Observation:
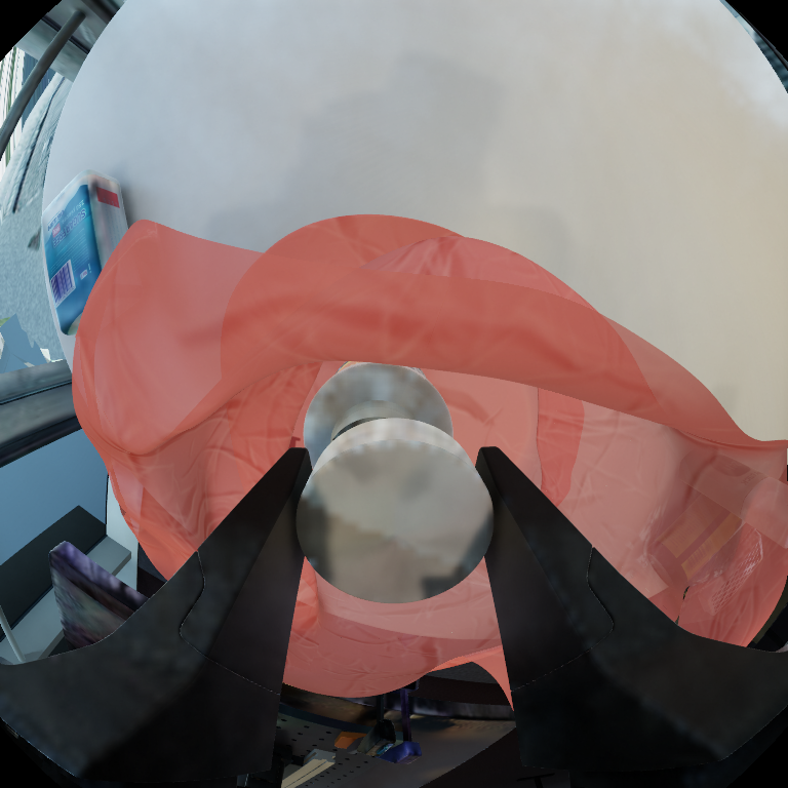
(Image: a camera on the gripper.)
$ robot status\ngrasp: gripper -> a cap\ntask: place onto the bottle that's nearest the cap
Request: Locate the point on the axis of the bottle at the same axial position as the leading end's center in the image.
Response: x=374, y=509
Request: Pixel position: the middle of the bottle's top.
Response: x=376, y=467
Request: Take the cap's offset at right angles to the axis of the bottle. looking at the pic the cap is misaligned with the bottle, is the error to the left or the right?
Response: to the right
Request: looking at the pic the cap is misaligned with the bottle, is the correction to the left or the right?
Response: to the left
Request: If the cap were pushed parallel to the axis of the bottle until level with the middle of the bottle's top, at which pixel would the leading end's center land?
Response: x=392, y=459
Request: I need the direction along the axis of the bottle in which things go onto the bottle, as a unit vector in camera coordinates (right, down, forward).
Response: [-0.03, -0.20, 0.98]
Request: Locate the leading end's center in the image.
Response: x=394, y=500
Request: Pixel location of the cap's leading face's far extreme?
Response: x=393, y=565
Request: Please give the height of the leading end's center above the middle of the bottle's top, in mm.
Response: 25.5 mm
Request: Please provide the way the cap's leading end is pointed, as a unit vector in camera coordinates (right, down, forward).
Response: [-0.02, -0.20, 0.98]
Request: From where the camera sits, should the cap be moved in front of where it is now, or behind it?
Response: behind
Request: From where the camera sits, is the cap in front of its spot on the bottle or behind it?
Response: in front
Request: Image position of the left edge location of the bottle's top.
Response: x=325, y=466
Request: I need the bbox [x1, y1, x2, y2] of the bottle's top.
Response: [325, 417, 427, 511]
